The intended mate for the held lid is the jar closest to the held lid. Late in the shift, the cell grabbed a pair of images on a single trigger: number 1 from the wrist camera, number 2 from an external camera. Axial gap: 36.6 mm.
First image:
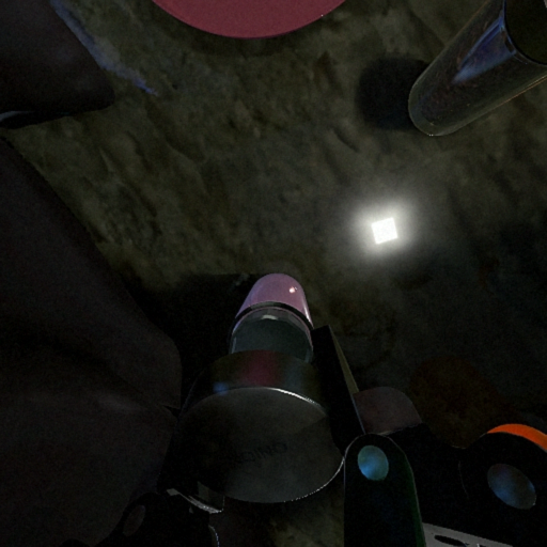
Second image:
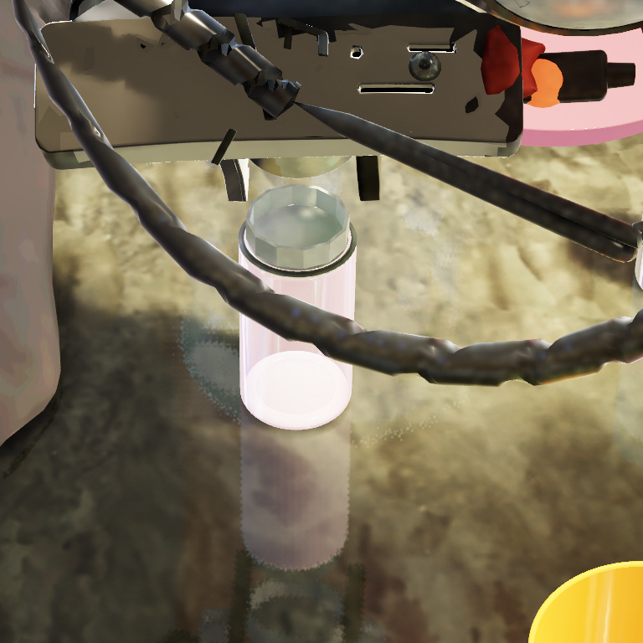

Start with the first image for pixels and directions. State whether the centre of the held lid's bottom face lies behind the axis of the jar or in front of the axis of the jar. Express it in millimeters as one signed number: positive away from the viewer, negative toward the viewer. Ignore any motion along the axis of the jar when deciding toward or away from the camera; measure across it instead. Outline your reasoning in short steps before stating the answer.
The first image: leading end at [262, 409], jar at [269, 355]
The second image: leading end at [302, 132], jar at [297, 216]
Let g be the gap along the axis, d the offset away from the first image's camera, and s the offset to the right in the first image
s ≈ -0.1 mm
In the first image it looks 15.2 mm out along the axis: 0.47 g + 0.88 d = 15.2
In the second image it looks 29.5 mm out along the axis: 0.77 g - 0.52 d - 0.37 s = 29.5
Solving: g = 36.7 mm, d = -2.3 mm
Final answer: -2.3
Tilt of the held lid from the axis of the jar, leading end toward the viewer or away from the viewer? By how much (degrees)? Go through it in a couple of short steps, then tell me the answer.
If it were straight, the held lid would be seen about 38° from end-on
It's seen about 50° from end-on
Its tail end leans 50 - 38 = 12° away from the viewer, so its leading end points toward the viewer
Final answer: 12° toward
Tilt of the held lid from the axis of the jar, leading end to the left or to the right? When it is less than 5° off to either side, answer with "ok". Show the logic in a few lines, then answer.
Leading end at [262, 409]
10 mm back along its center line: [259, 442]
If it were straight, that would be at [258, 436]
The difference has a component of 1.2 px to the right
At about 3.87 px/mm, that's 1.2 / 3.87 = 0.3 mm
Its tail end leans asin(0.3 / 10) = 2° that way, so its leading end points to the left
Final answer: ok
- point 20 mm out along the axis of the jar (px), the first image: [266, 383]
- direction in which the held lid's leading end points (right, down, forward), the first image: [0.04, -0.37, 0.93]
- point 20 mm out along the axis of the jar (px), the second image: [298, 173]
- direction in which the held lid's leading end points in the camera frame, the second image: [0.07, 0.61, 0.79]
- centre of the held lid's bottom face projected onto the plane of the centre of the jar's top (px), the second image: [301, 212]
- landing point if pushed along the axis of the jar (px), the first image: [270, 350]
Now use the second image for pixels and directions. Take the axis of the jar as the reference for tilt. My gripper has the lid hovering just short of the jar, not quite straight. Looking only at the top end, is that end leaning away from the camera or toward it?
Toward the camera.
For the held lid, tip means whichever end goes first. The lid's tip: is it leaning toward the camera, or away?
away
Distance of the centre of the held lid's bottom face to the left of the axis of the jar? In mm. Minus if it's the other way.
-1.3
